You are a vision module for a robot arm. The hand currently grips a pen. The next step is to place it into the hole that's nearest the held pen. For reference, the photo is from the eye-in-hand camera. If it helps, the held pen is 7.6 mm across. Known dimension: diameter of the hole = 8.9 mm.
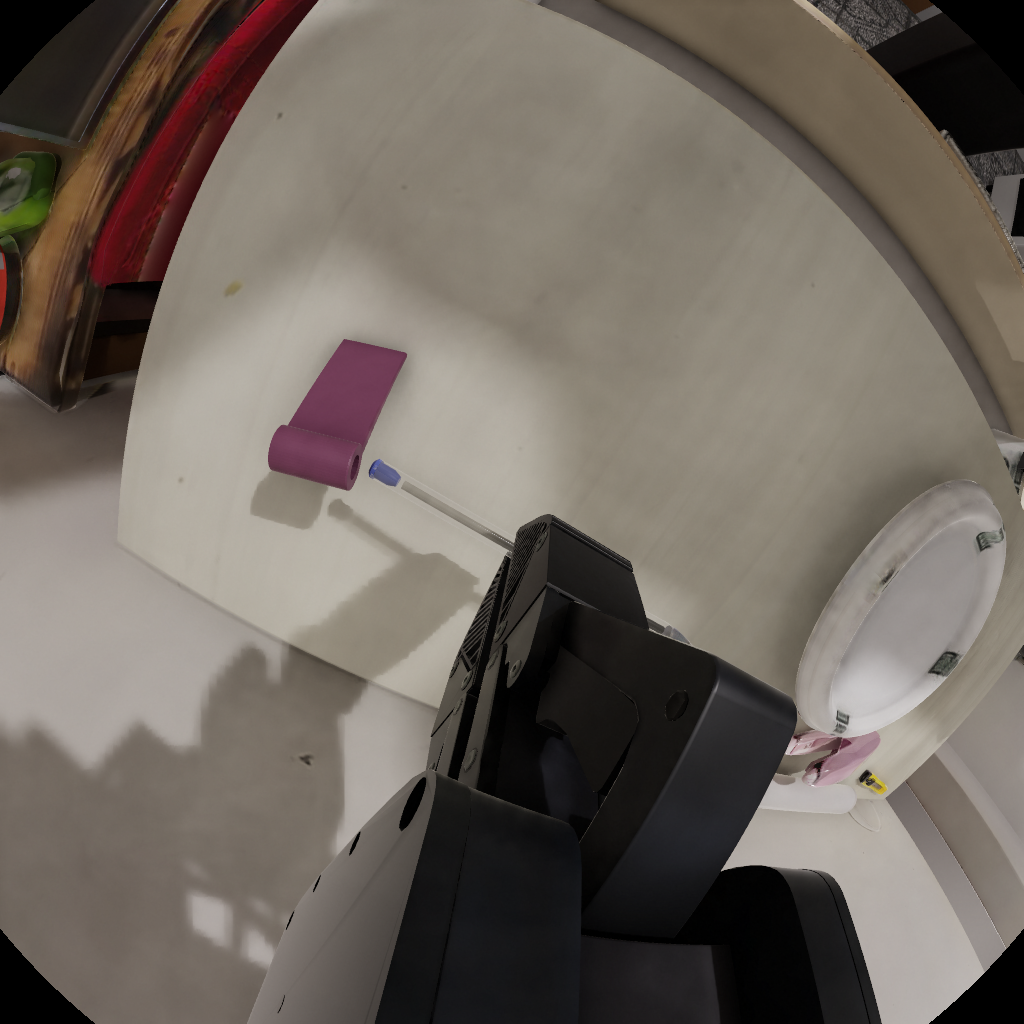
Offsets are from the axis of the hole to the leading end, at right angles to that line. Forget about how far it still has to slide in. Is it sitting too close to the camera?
No
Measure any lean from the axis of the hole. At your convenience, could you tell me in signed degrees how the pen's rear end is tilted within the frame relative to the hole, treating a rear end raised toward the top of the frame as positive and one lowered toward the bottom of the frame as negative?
-15°
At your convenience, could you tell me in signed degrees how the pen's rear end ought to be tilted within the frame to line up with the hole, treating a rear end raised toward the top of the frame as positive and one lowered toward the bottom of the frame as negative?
+15°
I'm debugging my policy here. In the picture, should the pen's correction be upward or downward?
Downward
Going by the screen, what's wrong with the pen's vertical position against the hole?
It's high
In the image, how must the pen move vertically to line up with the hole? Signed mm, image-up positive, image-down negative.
-1.8 mm
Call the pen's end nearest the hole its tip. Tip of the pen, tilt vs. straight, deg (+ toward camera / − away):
-2°
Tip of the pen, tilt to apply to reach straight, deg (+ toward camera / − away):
2°
